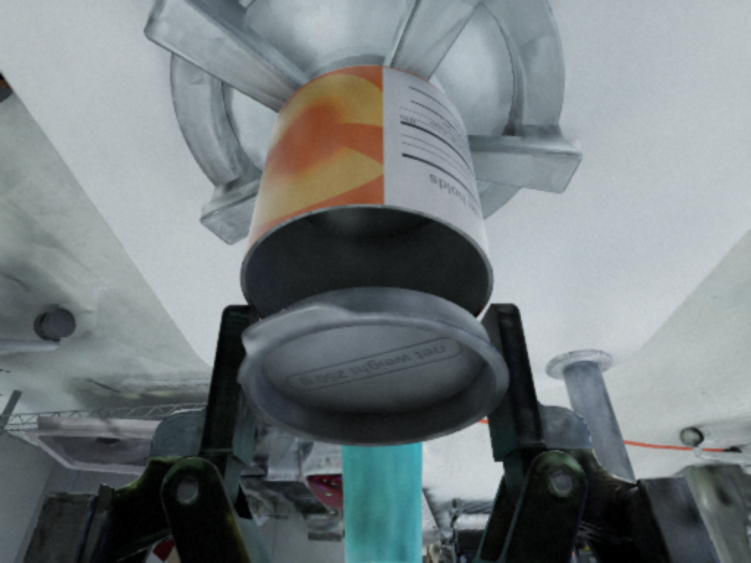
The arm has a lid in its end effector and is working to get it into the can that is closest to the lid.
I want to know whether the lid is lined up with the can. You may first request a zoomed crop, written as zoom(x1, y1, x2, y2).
zoom(190, 120, 610, 540)
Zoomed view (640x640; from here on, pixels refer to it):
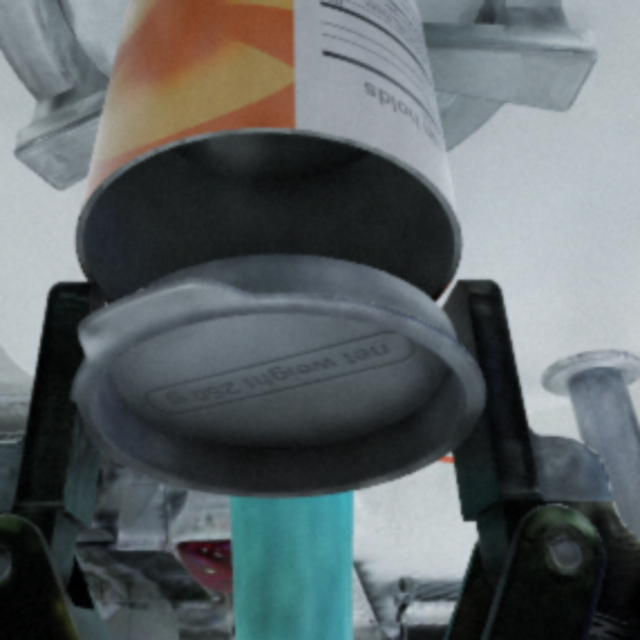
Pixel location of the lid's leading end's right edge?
(454, 368)
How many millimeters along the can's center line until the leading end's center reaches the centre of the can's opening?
14.0 mm
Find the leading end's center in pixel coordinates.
(278, 368)
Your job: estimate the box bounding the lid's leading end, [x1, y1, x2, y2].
[98, 255, 458, 446]
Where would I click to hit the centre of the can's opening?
(269, 264)
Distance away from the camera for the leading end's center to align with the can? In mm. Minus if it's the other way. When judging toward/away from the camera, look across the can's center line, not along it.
-10.8
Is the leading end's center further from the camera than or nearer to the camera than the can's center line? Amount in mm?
10.8 mm further
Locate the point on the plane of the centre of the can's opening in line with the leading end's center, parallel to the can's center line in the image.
(278, 299)
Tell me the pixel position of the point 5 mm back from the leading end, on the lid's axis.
(278, 394)
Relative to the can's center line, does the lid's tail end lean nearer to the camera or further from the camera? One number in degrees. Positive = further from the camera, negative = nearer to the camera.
-4
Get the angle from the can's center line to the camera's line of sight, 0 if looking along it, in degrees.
55
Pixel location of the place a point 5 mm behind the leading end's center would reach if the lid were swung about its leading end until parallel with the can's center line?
(278, 395)
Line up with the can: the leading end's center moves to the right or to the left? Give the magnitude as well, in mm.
1.7 mm left
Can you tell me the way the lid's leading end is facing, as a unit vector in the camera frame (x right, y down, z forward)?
[-0.01, -0.76, 0.66]
